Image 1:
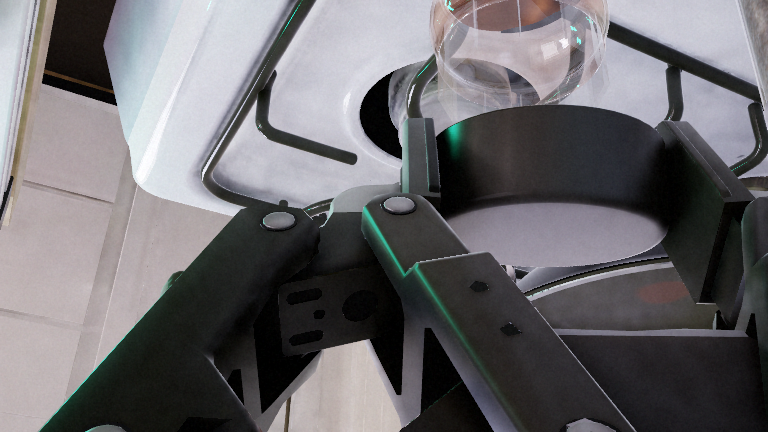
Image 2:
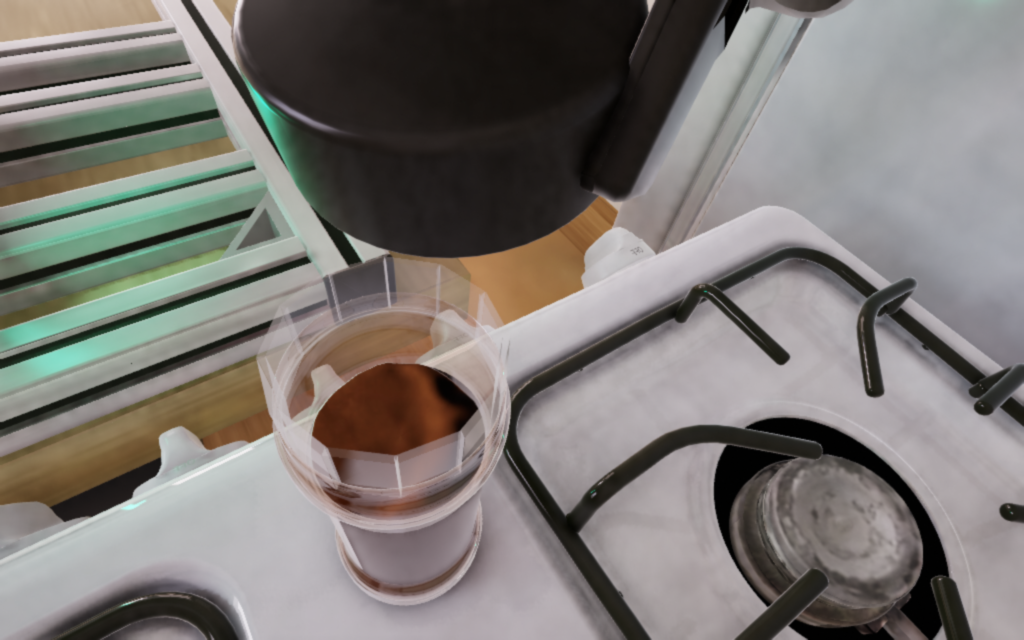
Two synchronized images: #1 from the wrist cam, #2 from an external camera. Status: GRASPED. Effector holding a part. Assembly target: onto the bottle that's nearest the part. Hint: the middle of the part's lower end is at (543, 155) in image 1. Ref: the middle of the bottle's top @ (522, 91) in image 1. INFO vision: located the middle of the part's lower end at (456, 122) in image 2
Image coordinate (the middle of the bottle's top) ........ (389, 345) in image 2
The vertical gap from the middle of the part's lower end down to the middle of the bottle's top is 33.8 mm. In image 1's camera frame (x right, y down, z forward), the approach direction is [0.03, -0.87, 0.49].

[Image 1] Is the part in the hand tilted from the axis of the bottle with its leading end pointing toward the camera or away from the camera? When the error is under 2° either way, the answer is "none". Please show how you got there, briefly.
Leading end at (543, 155)
10 mm back along its center line: (543, 198)
If it were straight, that would be at (546, 194)
The difference has a component of 4.5 px away from the camera
At about 2.41 px/mm, that's 4.5 / 2.41 = 1.9 mm
Its rear end leans asin(1.9 / 10) = 11° that way, so its leading end points toward the camera
=> toward

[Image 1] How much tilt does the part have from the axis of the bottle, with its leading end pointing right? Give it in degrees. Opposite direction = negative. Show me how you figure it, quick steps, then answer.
Leading end at (543, 155)
10 mm back along its center line: (543, 198)
If it were straight, that would be at (546, 194)
The difference has a component of 3.0 px left
At about 4.84 px/mm, that's 3.0 / 4.84 = 0.6 mm
Its rear end leans asin(0.6 / 10) = 3° that way, so its leading end points right
=> 3

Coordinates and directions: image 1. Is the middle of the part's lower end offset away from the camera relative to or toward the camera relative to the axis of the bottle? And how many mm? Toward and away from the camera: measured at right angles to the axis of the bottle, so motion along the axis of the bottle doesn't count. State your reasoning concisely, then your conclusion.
Image 1: leading end at (543, 155), bottle at (522, 91)
Image 2: leading end at (456, 122), bottle at (389, 345)
Let g be the gap along the axis, d the offset away from image 1's camera, and s the offset to the right in image 1
s ≈ 3.7 mm
In image 1 it looks 14.0 mm out along the axis: 0.79 g + 0.62 d - 0.01 s = 14.0
In image 2 it looks 32.0 mm out along the axis: 0.57 g - 0.71 d - 0.42 s = 32.0
Solving: g = 33.7 mm, d = -20.2 mm
=> toward, 20.2 mm

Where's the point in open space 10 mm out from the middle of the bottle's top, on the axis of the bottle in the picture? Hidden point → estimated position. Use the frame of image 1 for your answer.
(524, 122)

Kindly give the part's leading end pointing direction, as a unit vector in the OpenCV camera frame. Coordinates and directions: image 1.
[0.05, -0.95, 0.31]

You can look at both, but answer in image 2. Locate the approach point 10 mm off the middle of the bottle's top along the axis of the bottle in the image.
(385, 310)

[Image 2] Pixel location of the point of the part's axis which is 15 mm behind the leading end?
(445, 25)

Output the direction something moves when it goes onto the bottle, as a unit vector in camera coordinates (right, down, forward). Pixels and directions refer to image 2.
[-0.12, 0.60, 0.79]

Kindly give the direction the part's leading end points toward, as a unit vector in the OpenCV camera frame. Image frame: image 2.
[0.00, 0.47, 0.88]

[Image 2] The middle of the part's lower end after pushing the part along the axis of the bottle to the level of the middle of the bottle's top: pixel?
(450, 273)

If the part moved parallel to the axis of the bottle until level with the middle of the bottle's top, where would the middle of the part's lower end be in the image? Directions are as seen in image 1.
(533, 36)
